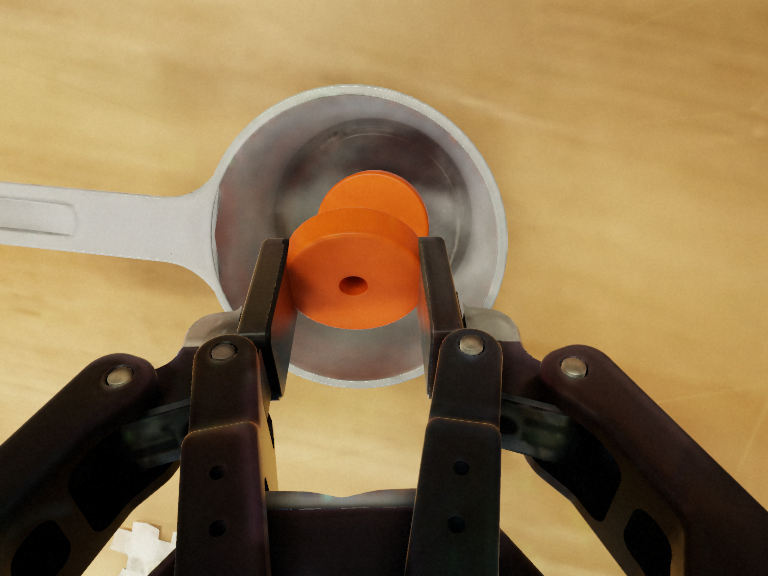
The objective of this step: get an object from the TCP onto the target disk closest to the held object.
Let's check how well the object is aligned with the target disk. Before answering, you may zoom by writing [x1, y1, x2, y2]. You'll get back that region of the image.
[230, 90, 500, 360]
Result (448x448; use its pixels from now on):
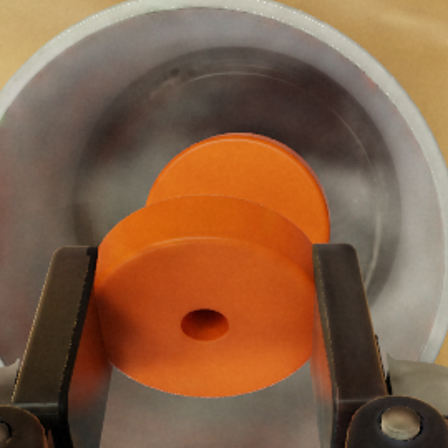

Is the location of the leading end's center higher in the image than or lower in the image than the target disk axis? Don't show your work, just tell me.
Lower

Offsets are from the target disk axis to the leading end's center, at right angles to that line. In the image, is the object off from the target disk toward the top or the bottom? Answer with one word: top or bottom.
bottom

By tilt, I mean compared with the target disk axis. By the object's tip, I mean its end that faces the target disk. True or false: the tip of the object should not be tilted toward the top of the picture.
True

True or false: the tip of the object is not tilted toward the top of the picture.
False

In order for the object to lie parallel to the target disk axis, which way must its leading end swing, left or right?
Right

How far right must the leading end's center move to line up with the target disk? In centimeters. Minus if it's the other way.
0.05
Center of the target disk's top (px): (235, 231)
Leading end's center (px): (208, 280)
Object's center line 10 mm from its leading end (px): (207, 326)
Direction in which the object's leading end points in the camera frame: [-0.02, -0.75, 0.66]

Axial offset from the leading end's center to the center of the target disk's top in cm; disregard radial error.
Can't tell exactly when looking along the axis: probably 2.00 to 4.00 cm. A look from the side would help.
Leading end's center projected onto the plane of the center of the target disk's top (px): (232, 244)
